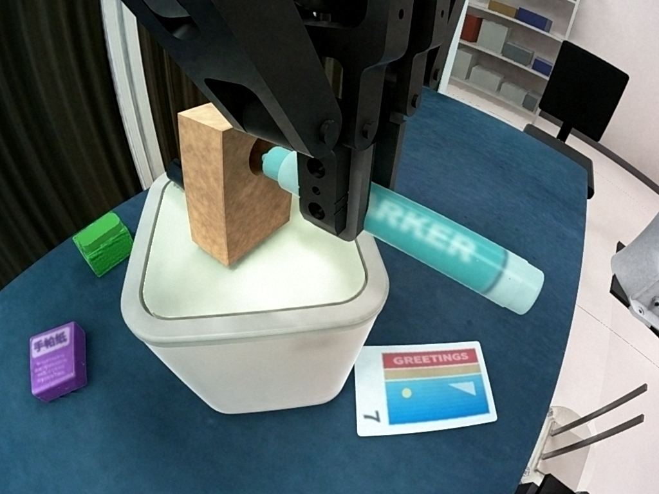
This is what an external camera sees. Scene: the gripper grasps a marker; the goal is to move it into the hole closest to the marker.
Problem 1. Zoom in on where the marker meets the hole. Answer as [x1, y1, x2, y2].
[210, 100, 320, 210]
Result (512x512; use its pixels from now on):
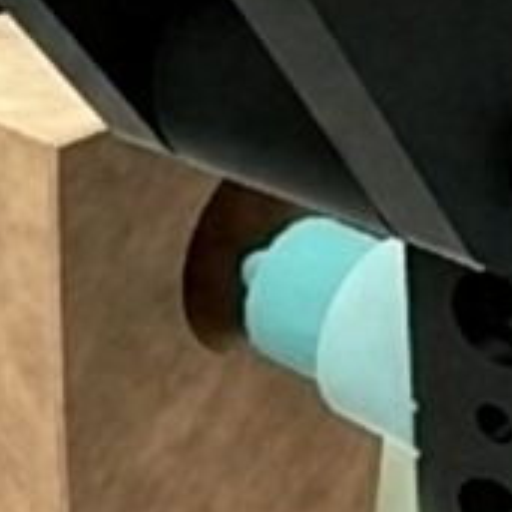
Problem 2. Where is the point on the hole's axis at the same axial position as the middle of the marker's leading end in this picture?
(274, 251)
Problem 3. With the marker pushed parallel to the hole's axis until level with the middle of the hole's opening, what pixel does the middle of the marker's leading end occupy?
(238, 260)
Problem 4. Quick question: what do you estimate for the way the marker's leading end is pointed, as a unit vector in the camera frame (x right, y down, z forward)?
[-0.81, -0.46, 0.36]
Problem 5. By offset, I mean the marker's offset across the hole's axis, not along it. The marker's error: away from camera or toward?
Toward the camera.
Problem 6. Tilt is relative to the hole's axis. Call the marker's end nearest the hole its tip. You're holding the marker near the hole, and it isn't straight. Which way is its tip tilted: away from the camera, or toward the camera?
away
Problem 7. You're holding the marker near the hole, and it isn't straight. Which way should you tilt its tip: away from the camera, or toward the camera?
toward
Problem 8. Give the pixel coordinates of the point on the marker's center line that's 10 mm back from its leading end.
(328, 301)
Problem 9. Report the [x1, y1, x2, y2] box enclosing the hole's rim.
[181, 136, 339, 354]
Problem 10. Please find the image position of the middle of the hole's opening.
(264, 246)
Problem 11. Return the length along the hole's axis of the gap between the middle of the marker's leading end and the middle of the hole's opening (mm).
1.3 mm
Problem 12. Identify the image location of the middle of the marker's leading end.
(248, 265)
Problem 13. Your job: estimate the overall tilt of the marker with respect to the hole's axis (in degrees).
3 degrees
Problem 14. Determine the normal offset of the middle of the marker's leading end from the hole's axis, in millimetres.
3.6 mm
